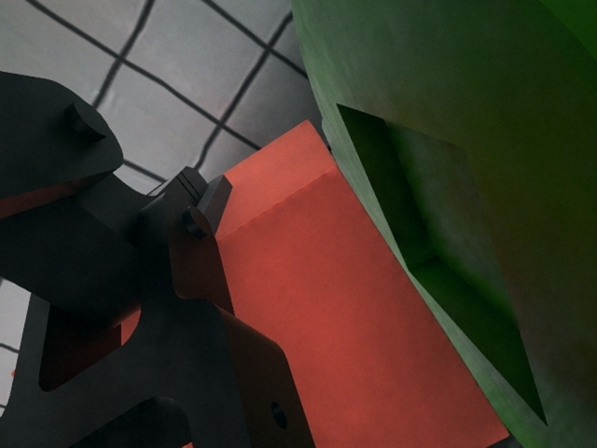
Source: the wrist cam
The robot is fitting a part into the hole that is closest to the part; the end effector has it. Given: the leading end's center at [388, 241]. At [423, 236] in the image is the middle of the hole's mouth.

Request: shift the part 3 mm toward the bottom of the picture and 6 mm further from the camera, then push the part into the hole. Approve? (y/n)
No. Swing the part's back end 3 degrees toward the top of the picture and 9 degrees nearer to the camera, pivoting on its leading end. Roll it 5 degrees clockwise, as seen from its back end. Then make that move, and push it straight in.
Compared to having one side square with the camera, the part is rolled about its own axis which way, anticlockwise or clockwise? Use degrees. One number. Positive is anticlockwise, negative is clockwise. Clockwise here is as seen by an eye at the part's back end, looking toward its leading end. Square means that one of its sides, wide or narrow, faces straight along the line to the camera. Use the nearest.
-28
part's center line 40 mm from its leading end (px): [263, 317]
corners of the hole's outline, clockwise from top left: [334, 101], [464, 148], [548, 428], [408, 270]
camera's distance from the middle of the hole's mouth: 11.3 cm
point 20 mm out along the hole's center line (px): [359, 271]
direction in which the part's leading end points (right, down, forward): [0.83, -0.53, -0.17]
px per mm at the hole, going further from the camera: 0.9
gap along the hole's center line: 10 mm
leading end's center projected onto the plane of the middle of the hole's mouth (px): [422, 223]
